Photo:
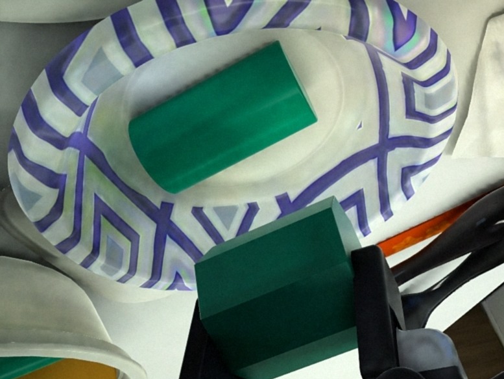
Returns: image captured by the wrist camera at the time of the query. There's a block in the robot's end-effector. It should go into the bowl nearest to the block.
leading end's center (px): x=282, y=234
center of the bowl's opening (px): x=263, y=185
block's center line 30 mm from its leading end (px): x=304, y=324
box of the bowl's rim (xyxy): [60, 29, 431, 274]
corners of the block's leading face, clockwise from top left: x=208, y=245, x=332, y=192, x=352, y=223, x=239, y=270
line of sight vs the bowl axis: 54°
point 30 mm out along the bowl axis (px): x=285, y=256
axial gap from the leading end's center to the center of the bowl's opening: 30.9 mm
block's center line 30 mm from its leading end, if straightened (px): x=310, y=324
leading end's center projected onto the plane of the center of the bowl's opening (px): x=258, y=156
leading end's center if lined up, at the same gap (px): x=286, y=258
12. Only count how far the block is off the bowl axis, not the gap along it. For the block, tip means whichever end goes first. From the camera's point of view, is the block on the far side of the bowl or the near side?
The near side
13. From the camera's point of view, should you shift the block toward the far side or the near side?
The far side
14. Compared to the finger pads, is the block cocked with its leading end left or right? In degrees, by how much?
left, 7°
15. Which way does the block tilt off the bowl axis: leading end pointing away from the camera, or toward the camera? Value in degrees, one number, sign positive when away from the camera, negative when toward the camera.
3
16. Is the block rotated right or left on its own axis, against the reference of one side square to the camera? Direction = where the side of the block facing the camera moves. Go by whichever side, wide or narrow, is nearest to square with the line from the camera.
left
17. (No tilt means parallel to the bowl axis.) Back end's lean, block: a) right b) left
b
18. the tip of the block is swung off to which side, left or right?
right
